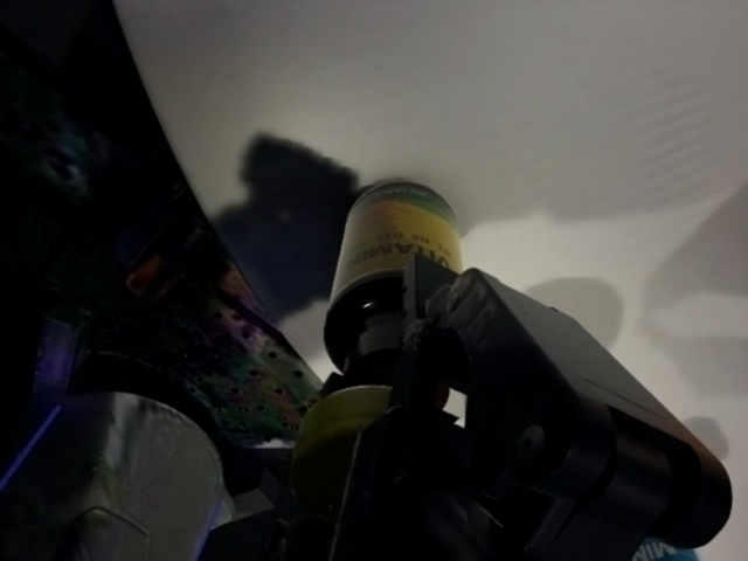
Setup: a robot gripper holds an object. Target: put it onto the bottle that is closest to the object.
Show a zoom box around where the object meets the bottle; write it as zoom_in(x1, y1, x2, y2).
zoom_in(240, 240, 550, 550)
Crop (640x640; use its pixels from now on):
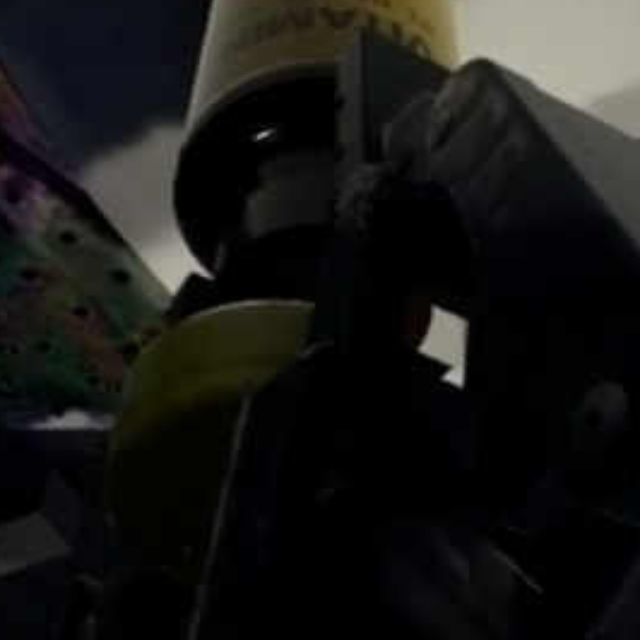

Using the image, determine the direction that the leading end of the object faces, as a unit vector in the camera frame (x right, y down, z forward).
[0.04, -0.54, 0.84]

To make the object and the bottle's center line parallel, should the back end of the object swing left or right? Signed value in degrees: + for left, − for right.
1

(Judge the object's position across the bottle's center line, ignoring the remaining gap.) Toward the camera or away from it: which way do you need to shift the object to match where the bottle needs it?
Away

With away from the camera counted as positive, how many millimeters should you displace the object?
4.9 mm

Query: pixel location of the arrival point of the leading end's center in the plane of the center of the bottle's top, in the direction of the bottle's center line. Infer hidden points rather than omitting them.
(288, 282)

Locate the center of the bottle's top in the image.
(320, 310)

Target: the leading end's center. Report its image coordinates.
(278, 416)
